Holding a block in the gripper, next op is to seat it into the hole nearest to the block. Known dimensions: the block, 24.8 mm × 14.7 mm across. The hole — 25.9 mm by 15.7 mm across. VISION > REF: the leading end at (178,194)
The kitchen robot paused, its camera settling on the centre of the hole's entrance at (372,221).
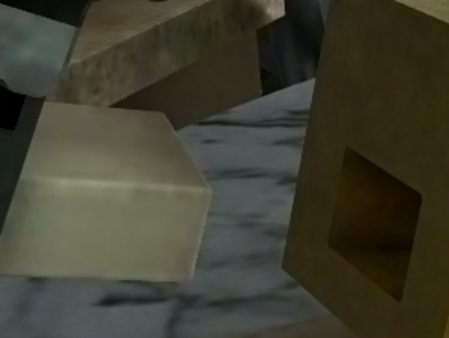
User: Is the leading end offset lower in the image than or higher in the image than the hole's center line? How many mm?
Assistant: higher, 1.9 mm

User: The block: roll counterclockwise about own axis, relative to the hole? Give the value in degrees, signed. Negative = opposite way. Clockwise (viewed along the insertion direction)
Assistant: -10.9

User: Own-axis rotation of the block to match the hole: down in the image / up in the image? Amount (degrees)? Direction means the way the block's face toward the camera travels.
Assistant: up, 10.9°

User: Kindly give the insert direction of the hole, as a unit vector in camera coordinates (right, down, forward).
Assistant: [0.85, 0.05, 0.52]

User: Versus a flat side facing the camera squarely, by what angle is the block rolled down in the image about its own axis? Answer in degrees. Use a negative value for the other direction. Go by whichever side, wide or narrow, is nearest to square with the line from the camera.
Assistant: 26.5

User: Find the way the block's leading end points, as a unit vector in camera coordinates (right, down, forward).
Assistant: [0.86, 0.04, 0.51]

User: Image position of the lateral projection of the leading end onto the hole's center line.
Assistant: (203,210)

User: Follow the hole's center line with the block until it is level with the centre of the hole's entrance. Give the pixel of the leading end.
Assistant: (341,206)

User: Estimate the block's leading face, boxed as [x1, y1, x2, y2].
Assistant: [145, 110, 215, 284]

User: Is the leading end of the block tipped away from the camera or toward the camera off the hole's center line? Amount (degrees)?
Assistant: toward, 0.5°

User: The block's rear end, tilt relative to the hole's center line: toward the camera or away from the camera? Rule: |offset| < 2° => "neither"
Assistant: neither

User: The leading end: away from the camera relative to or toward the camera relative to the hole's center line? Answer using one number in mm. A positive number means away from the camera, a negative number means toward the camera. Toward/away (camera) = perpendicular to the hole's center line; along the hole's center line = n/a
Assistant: 10.3

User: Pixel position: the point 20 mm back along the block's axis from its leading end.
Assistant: (35,186)

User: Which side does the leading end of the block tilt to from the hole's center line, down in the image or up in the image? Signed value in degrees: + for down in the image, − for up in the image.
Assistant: -0.4

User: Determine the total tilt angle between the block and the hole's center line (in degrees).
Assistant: 0.7°
